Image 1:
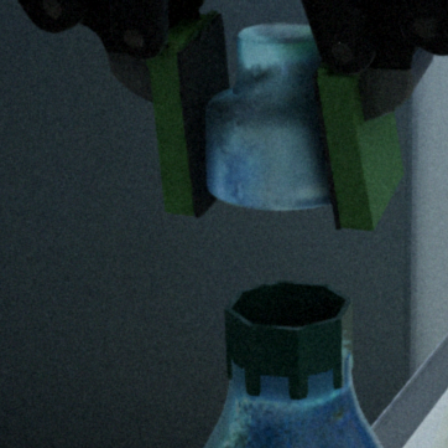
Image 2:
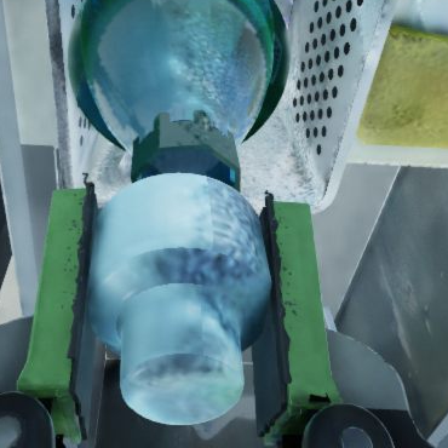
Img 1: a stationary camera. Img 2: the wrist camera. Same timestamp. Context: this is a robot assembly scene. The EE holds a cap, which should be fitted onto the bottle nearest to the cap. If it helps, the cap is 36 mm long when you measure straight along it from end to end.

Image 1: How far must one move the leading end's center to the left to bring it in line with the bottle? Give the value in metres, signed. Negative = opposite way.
-0.0006
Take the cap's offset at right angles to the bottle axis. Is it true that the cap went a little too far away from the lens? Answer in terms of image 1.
Yes
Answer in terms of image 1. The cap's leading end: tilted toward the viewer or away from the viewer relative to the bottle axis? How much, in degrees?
toward, 1°
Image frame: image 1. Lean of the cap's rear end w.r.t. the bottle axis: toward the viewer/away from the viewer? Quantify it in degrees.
away, 1°
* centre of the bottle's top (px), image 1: (289, 304)
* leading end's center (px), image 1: (283, 188)
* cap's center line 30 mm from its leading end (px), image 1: (281, 57)
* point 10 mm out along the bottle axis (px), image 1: (288, 263)
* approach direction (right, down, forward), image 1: [0.00, 0.92, 0.39]
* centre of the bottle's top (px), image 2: (186, 191)
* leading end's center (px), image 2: (177, 239)
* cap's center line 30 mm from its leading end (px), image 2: (181, 363)
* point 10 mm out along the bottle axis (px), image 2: (188, 216)
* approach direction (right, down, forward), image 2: [-0.01, -0.63, 0.78]
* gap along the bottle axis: 0.0253 m
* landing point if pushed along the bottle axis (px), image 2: (174, 169)
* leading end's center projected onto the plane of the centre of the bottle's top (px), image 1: (286, 291)
